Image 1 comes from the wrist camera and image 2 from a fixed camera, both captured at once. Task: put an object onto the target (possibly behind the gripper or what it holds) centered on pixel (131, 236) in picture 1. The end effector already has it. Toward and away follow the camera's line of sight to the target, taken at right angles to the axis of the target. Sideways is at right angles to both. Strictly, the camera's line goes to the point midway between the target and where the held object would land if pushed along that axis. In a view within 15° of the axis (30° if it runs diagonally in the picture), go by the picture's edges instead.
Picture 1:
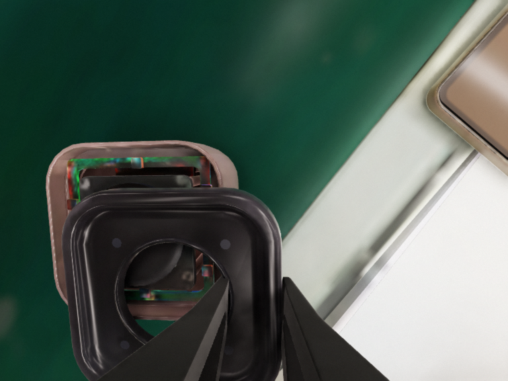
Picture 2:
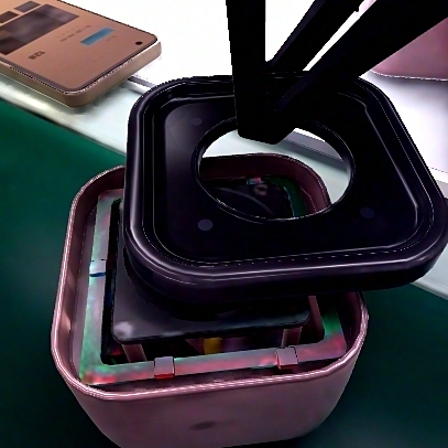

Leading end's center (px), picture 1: (177, 291)
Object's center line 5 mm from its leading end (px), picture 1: (172, 297)
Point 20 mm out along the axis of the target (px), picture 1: (100, 250)
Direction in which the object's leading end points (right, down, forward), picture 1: [0.09, -0.11, 0.99]
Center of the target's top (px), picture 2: (204, 241)
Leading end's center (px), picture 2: (272, 174)
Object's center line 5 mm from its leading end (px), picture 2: (274, 162)
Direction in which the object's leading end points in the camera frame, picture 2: [-0.01, 0.62, 0.78]
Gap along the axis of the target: 4 mm
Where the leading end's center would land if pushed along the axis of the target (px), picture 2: (272, 182)
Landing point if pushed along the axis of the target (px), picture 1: (180, 287)
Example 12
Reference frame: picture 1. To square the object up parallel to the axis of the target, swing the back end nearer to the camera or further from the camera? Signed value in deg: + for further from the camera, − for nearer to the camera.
-1
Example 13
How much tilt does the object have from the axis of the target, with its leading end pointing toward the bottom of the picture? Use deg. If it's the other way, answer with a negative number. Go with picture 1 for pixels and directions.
-1
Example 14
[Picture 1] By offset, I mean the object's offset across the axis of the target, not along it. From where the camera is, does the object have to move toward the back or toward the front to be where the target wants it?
back
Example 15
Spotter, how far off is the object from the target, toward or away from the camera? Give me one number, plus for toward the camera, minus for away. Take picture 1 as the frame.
+3 mm
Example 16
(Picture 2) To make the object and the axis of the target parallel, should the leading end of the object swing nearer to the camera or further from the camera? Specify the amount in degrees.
Nearer, 1 degree
